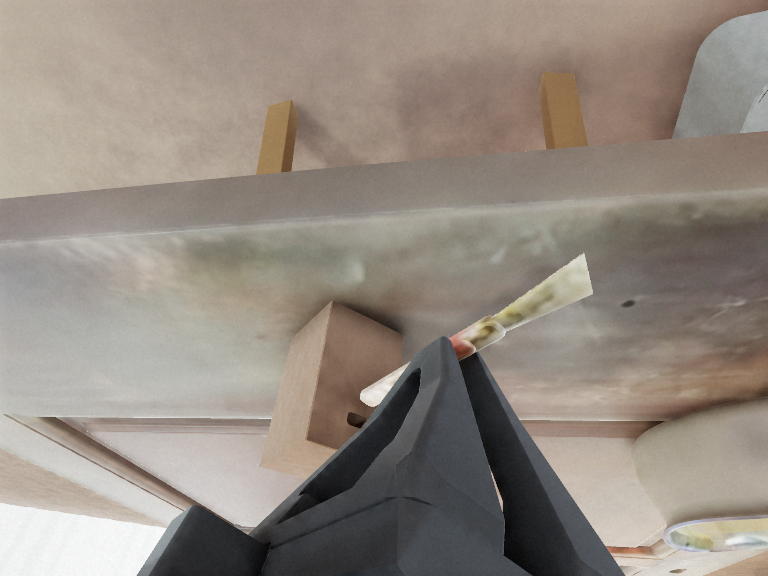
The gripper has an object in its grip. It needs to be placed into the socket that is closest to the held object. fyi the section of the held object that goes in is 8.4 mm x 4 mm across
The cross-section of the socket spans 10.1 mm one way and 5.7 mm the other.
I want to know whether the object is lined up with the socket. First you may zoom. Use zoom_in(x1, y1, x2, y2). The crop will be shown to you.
zoom_in(320, 370, 420, 470)
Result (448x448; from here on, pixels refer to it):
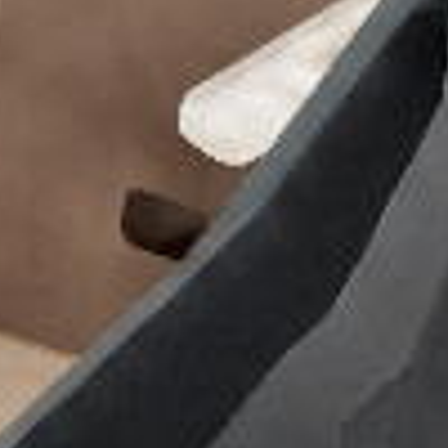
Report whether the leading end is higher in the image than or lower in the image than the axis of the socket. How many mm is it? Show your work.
Leading end at (203, 134), socket at (166, 228)
Gap along the axis ≈ 8.1 mm
Pushed straight in, it lands at (156, 161)
Its miss has a component of 62.7 px up in the image
Scale that way ≈ 10.62 px/mm
Offset = 62.7 / 10.62 = 5.9 mm
So: 5.9 mm higher
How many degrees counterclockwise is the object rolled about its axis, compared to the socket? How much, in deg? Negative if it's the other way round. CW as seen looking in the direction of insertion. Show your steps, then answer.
Across its leading end, its midline runs from (173, 112) to (233, 156)
Matched to the socket, that would run from (170, 122) to (235, 146)
So it's rolled about 17° clockwise
So: -17
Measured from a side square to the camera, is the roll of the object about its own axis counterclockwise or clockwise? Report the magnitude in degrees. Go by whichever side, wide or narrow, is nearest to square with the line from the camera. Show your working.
Across its leading end, its midline runs from (173, 112) to (233, 156)
Square to the camera, that would run from (184, 99) to (221, 170)
So it's rolled about 31° counterclockwise
So: 31° counterclockwise
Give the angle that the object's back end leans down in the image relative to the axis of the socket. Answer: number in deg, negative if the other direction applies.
1
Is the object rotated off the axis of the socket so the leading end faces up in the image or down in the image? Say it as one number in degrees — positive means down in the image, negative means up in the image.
-1
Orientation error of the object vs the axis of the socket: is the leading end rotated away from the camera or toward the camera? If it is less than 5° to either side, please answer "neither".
neither
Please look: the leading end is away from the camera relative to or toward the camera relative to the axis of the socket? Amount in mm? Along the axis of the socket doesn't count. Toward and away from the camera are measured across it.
2.5 mm away
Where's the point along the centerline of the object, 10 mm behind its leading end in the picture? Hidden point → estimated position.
(263, 100)
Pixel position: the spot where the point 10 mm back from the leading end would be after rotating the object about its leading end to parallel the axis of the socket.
(264, 98)
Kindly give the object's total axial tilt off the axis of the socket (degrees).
2
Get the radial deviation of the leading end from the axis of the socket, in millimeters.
6.4
